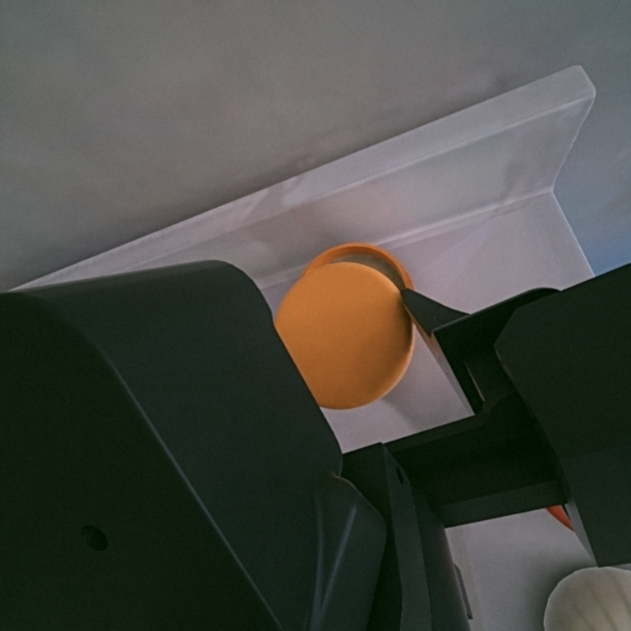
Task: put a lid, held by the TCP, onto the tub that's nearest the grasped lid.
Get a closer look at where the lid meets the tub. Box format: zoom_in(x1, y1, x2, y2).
zoom_in(180, 170, 500, 490)
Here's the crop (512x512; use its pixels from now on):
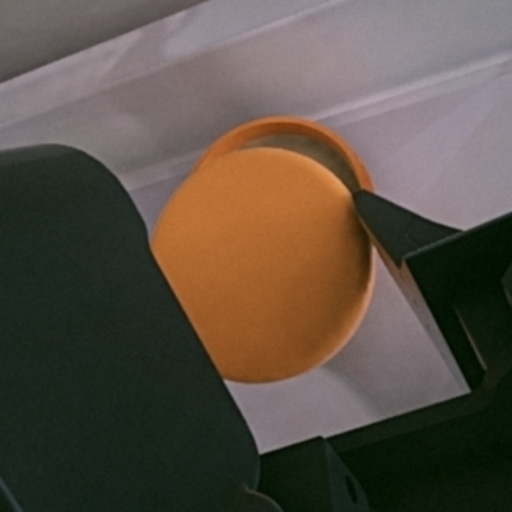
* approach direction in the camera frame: [0.33, 0.27, 0.90]
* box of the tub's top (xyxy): [179, 116, 368, 299]
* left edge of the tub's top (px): [179, 214]
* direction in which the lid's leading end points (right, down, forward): [0.43, 0.19, 0.88]
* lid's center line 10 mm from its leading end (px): [248, 261]
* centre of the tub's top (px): [268, 203]
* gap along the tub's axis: 7.1 mm
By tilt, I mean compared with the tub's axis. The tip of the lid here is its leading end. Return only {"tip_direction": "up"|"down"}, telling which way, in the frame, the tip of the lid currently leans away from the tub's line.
{"tip_direction": "up"}
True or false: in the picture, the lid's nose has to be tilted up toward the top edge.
False
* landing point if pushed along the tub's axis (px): [264, 269]
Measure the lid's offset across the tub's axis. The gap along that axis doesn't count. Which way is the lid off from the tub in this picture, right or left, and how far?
Left, 2.1 mm
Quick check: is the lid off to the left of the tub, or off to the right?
It's off to the left.
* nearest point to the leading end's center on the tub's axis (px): [263, 196]
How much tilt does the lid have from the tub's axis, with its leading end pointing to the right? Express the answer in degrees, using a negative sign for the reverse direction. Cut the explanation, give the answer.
6
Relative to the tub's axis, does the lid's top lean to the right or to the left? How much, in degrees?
left, 6°
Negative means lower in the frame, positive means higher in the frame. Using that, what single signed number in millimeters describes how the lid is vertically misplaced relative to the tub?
-23.4 mm
